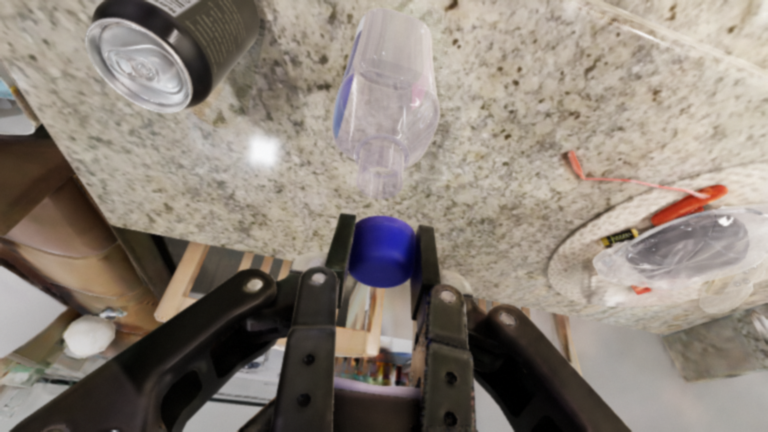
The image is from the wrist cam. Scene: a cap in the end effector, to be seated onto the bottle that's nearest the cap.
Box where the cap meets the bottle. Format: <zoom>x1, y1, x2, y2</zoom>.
<zoom>320, 120, 490, 290</zoom>
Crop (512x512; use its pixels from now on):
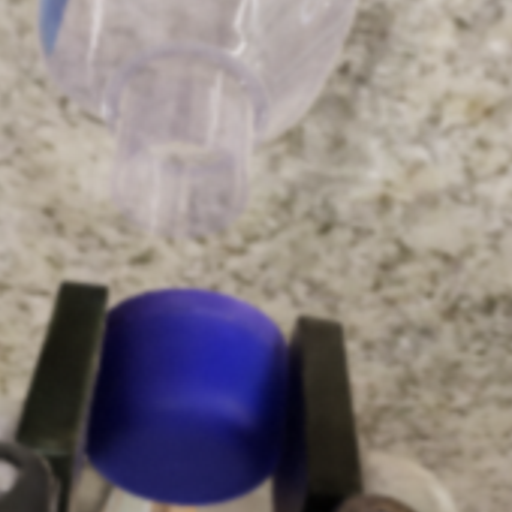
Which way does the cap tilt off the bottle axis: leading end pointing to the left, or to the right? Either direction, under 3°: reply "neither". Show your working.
Leading end at (190, 351)
20 mm back along its center line: (179, 464)
If it were straight, that would be at (181, 465)
The difference has a component of 2.8 px to the left
At about 7.07 px/mm, that's 2.8 / 7.07 = 0.4 mm
Its tail end leans asin(0.4 / 20) = 1° that way, so its leading end points to the right
Answer: neither
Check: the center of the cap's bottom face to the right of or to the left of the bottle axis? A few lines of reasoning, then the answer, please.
Leading end at (190, 351), bottle at (178, 189)
Gap along the axis ≈ 33.6 mm
Pushed straight on, it lands at (201, 200)
Its miss has a component of 23.7 px to the right
Scale that way ≈ 5.61 px/mm
Offset = 23.7 / 5.61 = 4.2 mm
Answer: right
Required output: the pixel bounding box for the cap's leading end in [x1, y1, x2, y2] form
[92, 287, 288, 406]
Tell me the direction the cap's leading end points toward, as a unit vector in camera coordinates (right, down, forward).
[0.08, -0.75, 0.65]
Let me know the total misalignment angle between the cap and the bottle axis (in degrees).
1
